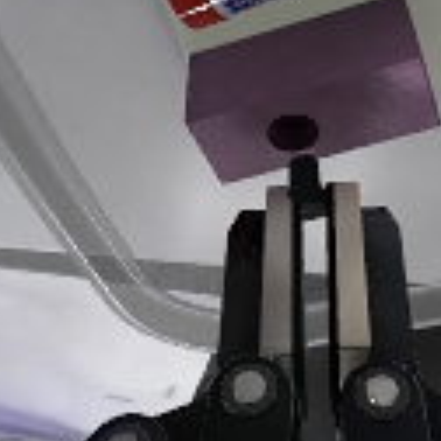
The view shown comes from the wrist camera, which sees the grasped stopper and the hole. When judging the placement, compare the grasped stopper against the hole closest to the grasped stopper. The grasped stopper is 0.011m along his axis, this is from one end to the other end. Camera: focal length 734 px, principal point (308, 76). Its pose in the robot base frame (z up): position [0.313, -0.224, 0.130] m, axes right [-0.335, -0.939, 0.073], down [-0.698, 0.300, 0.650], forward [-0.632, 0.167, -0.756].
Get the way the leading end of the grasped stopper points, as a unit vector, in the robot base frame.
[0.27, -0.09, -0.96]
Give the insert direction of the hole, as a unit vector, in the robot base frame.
[0.00, 0.00, -1.00]
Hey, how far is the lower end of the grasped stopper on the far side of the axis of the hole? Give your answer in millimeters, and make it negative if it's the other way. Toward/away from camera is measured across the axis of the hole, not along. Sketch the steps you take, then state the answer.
Leading end at (303, 159), hole at (293, 133)
Gap along the axis ≈ 7.4 mm
Pushed straight in, it lands at (300, 132)
Its miss has a component of 0.2 px nearer to the camera
Scale that way ≈ 3.47 px/mm
Offset = 0.2 / 3.47 = 0.1 mm
So: -0.1
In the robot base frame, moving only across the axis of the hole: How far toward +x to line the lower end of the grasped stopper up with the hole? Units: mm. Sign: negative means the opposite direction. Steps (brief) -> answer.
Move to the right ≈ -1.5 mm, along [-0.29, -0.96, 0.00]
Move further from the camera ≈ 0.1 mm, along [-0.96, 0.29, 0.00]
x: -1.5 × -0.29 + 0.1 × -0.96 = 0.3 mm
So: +0.3
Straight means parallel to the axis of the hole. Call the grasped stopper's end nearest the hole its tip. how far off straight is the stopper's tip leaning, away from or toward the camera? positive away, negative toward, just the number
-17°
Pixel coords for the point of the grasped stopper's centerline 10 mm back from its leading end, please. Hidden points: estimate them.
(306, 206)
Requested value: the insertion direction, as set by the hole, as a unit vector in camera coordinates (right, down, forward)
[-0.07, -0.65, 0.76]
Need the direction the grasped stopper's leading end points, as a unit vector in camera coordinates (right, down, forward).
[-0.07, -0.84, 0.54]
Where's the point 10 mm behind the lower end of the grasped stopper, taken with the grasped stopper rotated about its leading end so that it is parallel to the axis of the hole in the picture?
(306, 198)
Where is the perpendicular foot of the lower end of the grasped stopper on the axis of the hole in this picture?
(295, 160)
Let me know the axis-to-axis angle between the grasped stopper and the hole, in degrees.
17°
